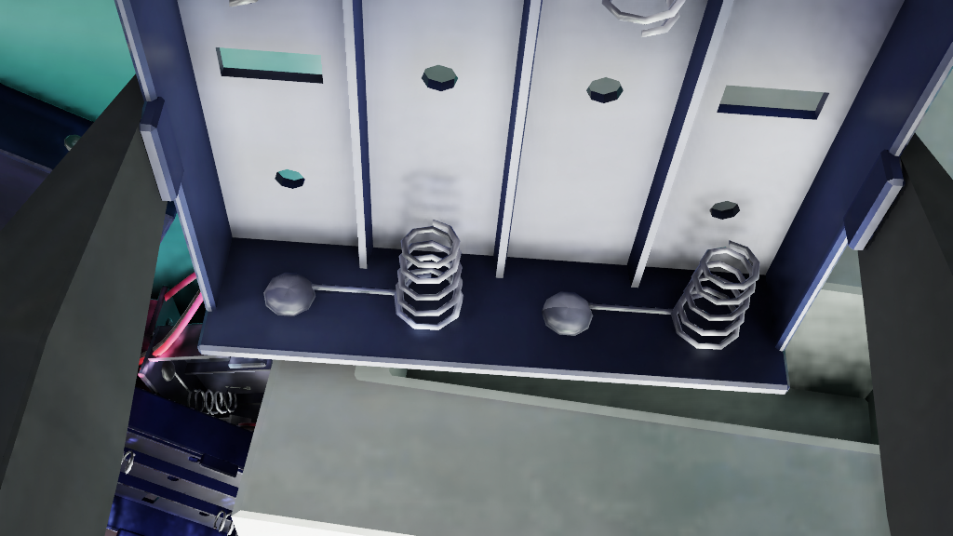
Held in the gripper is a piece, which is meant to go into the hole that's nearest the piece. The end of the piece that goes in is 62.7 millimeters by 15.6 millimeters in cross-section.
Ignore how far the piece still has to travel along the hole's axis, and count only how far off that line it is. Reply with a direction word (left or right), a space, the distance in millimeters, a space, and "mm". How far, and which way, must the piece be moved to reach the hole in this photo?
right 20.7 mm
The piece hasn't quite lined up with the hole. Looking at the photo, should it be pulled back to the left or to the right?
It should be pulled back to the right.
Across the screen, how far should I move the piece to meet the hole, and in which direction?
20.7 mm to the right
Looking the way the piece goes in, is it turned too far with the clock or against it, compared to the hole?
Against it
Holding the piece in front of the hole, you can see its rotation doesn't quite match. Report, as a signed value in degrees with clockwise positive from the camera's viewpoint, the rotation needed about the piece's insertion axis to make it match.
+4 degrees
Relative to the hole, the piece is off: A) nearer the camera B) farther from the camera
A
